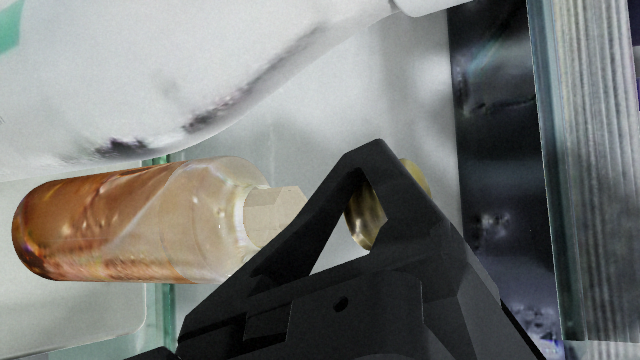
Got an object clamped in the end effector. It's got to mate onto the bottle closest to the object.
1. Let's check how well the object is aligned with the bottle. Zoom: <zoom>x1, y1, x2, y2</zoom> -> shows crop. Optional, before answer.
<zoom>250, 140, 440, 330</zoom>
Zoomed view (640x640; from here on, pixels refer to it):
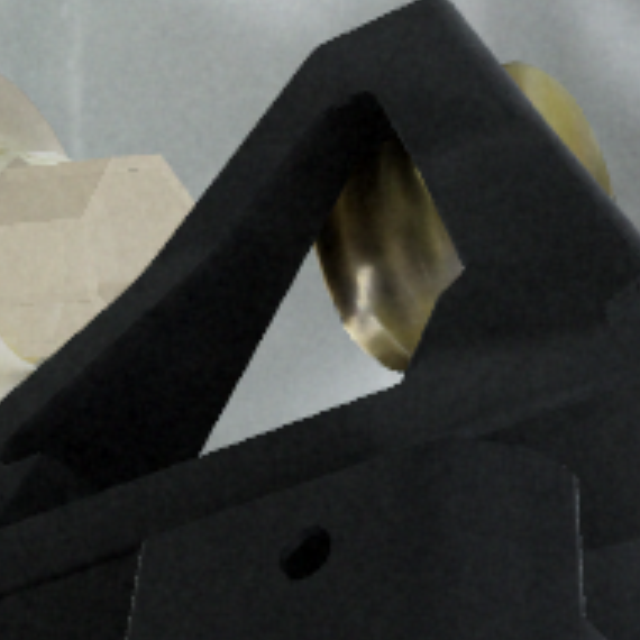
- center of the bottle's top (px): [145, 250]
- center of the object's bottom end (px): [387, 234]
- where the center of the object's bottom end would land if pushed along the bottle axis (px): [149, 251]
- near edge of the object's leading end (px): [311, 240]
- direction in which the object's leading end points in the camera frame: [-0.80, 0.22, 0.55]
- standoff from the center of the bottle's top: 27.8 mm
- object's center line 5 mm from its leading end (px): [433, 223]
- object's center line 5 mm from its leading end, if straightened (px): [434, 230]
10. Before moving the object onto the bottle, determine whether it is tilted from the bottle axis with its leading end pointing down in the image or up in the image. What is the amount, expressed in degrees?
7.4° down
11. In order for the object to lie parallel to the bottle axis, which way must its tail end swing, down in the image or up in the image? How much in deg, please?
7.4° down
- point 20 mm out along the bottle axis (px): [313, 238]
